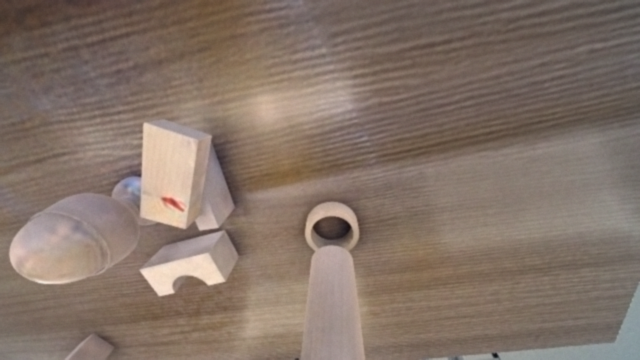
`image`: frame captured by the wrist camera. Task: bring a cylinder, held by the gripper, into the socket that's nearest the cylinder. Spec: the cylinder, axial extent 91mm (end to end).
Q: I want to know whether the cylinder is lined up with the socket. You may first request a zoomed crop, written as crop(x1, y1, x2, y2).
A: crop(200, 110, 450, 360)
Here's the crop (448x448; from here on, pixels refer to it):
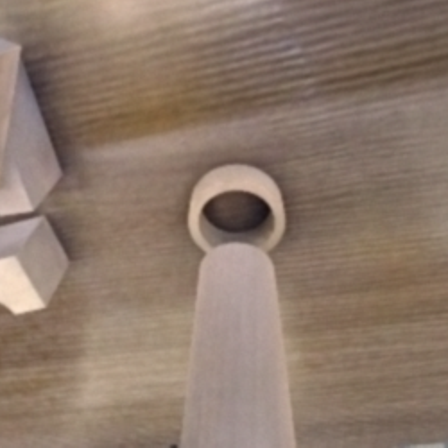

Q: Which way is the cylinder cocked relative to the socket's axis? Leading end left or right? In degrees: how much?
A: 1 degree right

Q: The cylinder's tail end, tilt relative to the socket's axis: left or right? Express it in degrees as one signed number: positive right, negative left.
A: -1

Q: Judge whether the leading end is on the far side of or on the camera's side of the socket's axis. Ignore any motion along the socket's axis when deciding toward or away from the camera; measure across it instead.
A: Far side

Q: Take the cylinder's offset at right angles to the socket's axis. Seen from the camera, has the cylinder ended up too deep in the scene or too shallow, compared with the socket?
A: Too deep
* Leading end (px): [236, 272]
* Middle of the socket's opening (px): [236, 223]
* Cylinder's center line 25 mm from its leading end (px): [236, 323]
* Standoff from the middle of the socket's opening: 14.7 mm
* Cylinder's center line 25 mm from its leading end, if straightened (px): [237, 323]
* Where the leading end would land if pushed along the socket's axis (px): [236, 248]
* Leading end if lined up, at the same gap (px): [236, 245]
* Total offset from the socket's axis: 13.5 mm
